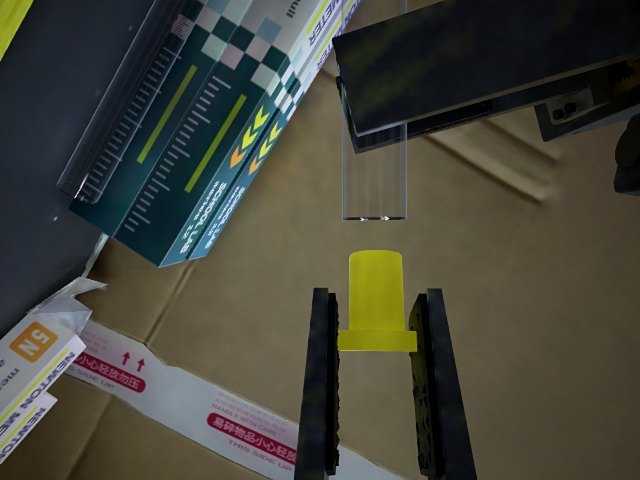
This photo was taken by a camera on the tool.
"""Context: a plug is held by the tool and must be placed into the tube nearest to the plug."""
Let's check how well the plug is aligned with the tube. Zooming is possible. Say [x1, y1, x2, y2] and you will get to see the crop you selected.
[300, 190, 480, 370]
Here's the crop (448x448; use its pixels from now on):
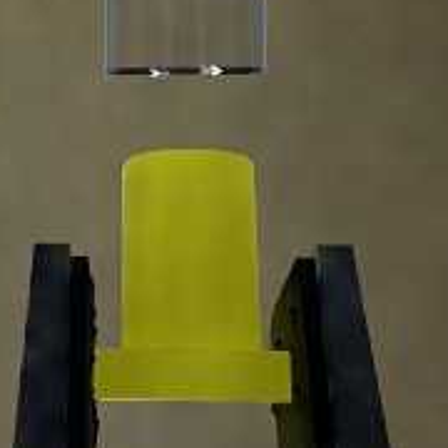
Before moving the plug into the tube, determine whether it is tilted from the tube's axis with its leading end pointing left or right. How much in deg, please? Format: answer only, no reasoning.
1 deg left
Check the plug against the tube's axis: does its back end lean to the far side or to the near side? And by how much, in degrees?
17 deg to the near side
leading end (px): [187, 163]
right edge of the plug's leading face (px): [253, 162]
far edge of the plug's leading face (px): [187, 176]
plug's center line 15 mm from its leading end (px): [189, 284]
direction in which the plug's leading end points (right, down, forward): [0.01, -0.97, 0.26]
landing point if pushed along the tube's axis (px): [187, 74]
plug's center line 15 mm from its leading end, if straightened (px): [187, 283]
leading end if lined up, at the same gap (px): [184, 166]
